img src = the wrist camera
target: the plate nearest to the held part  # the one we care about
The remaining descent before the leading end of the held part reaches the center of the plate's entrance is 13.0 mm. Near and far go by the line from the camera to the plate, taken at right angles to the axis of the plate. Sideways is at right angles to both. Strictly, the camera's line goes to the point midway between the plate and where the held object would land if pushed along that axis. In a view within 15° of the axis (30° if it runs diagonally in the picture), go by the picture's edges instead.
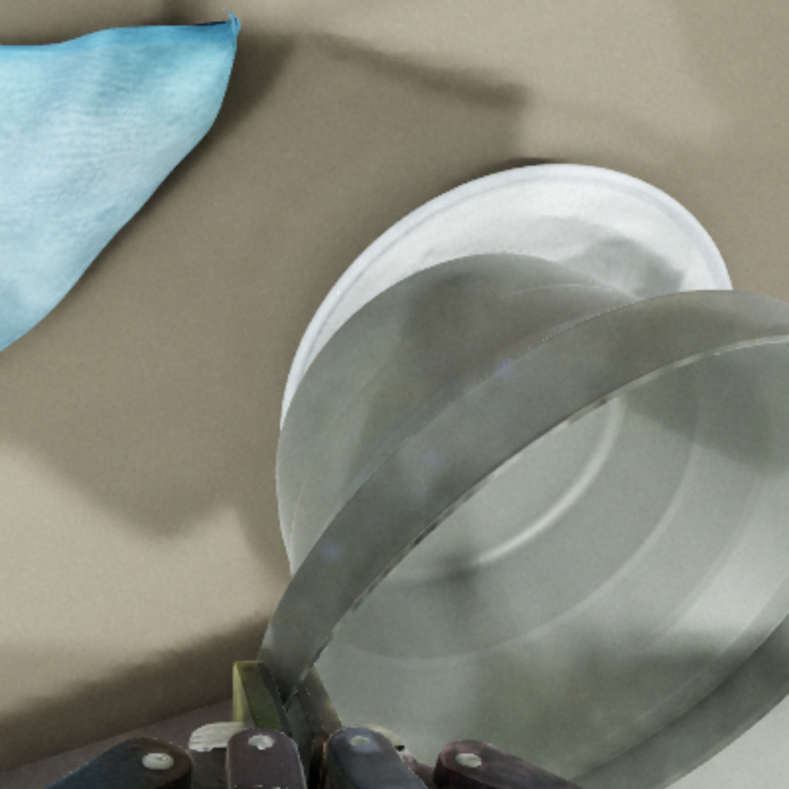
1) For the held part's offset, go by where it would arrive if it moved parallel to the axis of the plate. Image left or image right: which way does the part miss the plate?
Image left

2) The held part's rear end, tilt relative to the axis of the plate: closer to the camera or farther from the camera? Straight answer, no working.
closer

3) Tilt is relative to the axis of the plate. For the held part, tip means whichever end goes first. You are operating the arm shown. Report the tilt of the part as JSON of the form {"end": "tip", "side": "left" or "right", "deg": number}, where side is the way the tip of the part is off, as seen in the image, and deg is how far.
{"end": "tip", "side": "left", "deg": 7.4}

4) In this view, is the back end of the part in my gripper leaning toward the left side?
No
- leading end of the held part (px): (462, 433)
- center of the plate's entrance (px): (533, 408)
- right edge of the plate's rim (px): (731, 293)
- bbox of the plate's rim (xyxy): [296, 179, 730, 567]
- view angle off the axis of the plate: 49.4 degrees
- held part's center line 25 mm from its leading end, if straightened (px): (488, 482)
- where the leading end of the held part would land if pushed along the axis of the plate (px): (449, 410)
